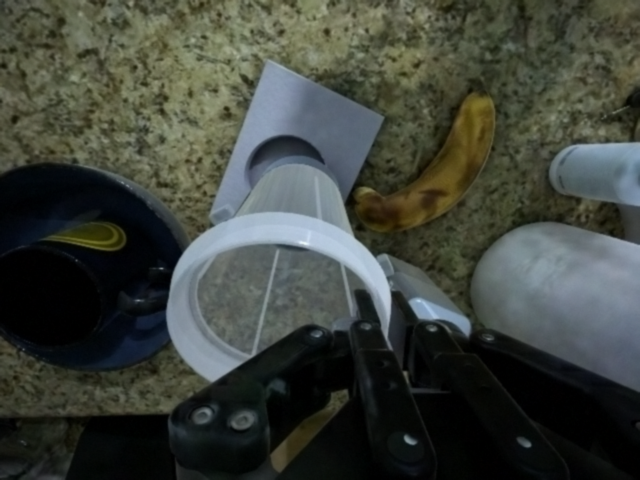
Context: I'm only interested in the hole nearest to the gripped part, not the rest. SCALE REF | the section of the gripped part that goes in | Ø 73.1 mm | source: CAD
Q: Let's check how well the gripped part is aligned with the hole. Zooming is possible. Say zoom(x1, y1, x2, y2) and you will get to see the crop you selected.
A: zoom(140, 20, 460, 340)
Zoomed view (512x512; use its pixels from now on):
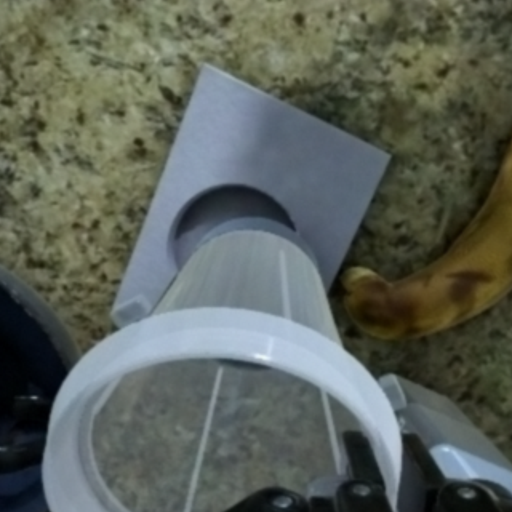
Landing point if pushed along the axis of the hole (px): (254, 277)
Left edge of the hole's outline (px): (166, 254)
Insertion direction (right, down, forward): [-0.04, -0.25, 0.97]

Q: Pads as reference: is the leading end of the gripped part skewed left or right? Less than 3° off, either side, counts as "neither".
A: neither
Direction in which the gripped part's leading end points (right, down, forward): [0.00, -0.50, 0.87]
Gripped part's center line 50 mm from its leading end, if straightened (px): (251, 294)
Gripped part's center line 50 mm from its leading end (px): (248, 323)
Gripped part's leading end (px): (253, 281)
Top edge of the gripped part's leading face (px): (251, 216)

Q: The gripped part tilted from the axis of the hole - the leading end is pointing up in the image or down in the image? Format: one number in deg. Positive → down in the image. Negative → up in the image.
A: -15.7

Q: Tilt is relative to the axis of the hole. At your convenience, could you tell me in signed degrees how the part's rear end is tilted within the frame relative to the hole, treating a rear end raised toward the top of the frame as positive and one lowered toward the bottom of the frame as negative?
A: -15.7°

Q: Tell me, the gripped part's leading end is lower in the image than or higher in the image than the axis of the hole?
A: Lower

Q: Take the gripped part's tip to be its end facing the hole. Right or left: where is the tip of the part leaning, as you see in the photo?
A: right

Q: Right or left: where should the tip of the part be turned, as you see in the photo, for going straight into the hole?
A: left

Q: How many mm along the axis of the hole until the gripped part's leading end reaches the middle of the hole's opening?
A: Can't tell exactly when looking along the axis: probably 8 to 40 mm. A side view would help.
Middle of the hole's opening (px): (234, 254)
